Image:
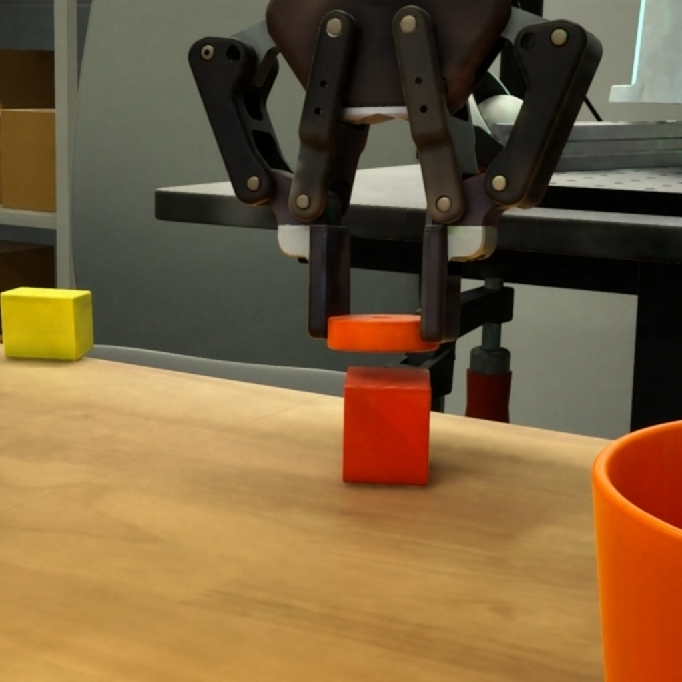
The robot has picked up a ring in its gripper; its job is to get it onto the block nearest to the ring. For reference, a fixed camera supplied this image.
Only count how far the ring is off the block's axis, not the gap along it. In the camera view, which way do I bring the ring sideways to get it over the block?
To the right
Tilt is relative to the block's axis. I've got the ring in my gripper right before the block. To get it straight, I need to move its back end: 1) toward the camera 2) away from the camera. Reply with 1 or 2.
1
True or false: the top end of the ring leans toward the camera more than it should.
False
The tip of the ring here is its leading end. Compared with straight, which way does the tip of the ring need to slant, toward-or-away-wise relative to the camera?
Away from the camera
